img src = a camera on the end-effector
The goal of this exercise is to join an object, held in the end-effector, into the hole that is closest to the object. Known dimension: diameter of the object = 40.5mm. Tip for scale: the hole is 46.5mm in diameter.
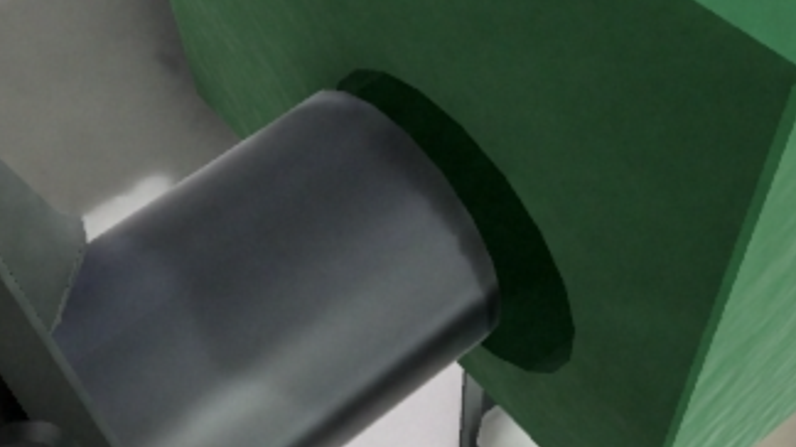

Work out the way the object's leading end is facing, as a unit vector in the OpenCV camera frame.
[0.80, -0.54, 0.26]
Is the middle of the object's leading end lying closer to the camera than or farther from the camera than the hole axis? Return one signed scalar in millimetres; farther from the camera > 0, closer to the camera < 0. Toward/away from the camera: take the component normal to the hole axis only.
8.9
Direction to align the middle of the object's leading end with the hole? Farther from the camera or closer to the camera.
closer
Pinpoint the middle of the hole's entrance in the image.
(443,224)
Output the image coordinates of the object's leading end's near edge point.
(446,178)
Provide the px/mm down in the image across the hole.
7.7
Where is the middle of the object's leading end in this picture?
(395,216)
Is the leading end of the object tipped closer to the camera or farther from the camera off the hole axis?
farther
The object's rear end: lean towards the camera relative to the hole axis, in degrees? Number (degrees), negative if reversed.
2
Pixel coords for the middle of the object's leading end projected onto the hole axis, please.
(433,231)
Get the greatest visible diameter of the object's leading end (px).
295
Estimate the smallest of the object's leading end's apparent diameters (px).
111
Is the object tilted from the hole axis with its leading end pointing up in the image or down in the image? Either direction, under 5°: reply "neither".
neither
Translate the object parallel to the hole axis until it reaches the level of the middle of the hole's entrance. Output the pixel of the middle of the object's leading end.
(404,210)
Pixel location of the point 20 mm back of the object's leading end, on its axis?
(281,297)
